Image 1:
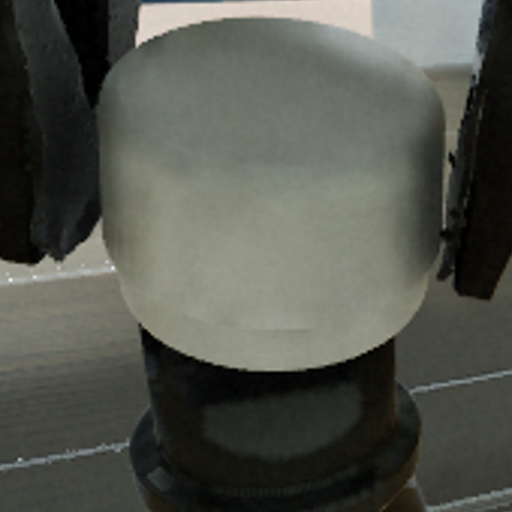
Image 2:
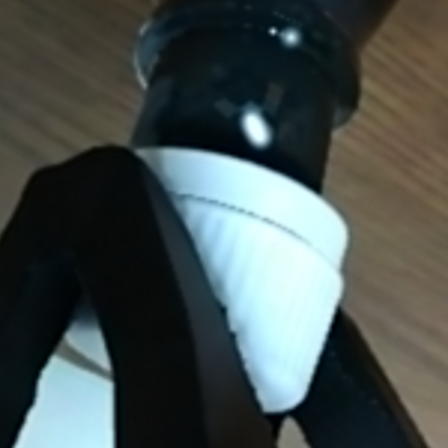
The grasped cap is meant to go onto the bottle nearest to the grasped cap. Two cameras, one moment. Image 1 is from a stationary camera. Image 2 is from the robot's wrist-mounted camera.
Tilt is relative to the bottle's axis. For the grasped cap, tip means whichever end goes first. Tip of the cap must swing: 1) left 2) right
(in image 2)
1
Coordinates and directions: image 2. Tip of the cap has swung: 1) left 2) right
2
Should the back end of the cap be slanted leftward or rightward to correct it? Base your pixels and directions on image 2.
It should be slanted rightward.
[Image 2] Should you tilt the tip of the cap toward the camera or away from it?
away
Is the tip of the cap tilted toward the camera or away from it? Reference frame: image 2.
toward
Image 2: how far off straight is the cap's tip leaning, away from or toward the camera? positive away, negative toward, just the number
-10°
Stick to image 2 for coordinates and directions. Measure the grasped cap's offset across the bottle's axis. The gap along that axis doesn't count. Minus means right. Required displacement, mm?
2 mm
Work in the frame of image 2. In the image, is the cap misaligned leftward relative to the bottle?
No
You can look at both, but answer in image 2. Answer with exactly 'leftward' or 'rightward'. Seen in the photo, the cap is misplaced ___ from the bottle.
rightward
